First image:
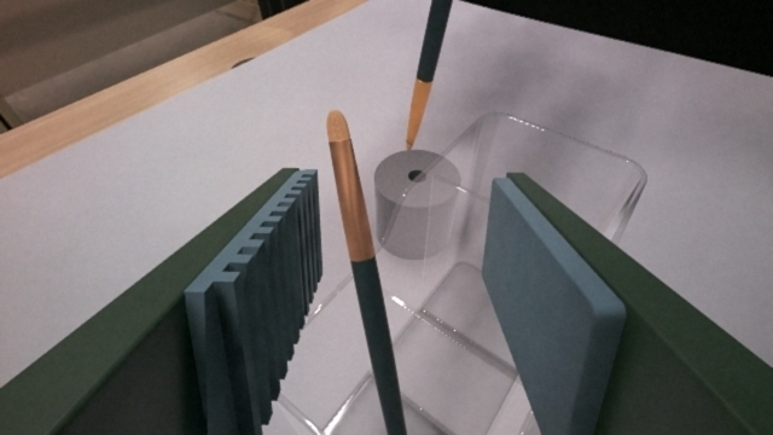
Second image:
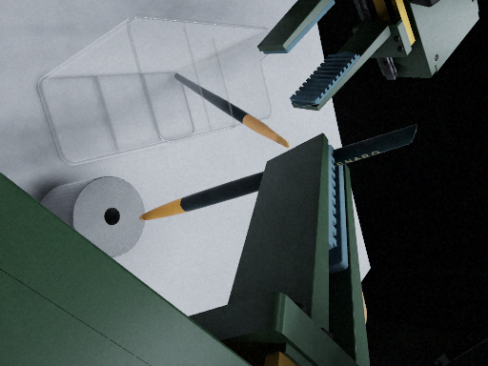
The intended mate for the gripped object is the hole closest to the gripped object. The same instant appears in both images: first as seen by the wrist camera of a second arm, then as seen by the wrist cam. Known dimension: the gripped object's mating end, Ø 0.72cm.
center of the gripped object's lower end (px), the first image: (407, 151)
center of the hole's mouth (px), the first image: (417, 176)
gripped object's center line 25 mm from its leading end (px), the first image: (417, 110)
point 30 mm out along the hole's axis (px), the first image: (421, 129)
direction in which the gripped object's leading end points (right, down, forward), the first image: [-0.13, 0.61, 0.78]
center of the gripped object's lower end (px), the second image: (138, 218)
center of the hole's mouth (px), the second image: (112, 216)
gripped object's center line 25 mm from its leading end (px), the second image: (165, 210)
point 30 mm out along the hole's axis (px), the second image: (144, 213)
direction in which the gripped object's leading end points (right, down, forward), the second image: [-0.73, 0.23, 0.64]
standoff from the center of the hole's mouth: 17.6 mm
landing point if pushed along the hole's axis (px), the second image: (120, 220)
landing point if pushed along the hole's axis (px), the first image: (406, 177)
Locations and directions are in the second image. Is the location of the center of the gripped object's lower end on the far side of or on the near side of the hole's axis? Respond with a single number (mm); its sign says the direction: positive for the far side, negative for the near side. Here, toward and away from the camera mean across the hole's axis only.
5.4
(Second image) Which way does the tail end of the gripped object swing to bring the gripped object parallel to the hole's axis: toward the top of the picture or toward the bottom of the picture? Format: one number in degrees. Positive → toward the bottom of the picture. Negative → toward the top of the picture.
8
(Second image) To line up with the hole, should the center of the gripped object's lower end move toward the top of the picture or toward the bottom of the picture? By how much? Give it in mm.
up, 2.5 mm
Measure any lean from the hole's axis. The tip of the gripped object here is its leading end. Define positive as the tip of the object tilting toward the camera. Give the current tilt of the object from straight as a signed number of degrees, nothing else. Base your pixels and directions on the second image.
-3
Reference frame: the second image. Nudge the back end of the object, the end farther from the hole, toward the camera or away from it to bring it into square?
Away from it
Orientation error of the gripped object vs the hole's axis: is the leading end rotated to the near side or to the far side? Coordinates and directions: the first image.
far side
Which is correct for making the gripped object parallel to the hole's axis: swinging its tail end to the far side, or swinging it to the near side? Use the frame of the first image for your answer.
far side
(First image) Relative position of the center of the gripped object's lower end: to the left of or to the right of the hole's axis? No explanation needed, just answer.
left
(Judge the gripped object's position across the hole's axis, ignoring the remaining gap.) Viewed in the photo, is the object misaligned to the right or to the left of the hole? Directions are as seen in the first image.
Left
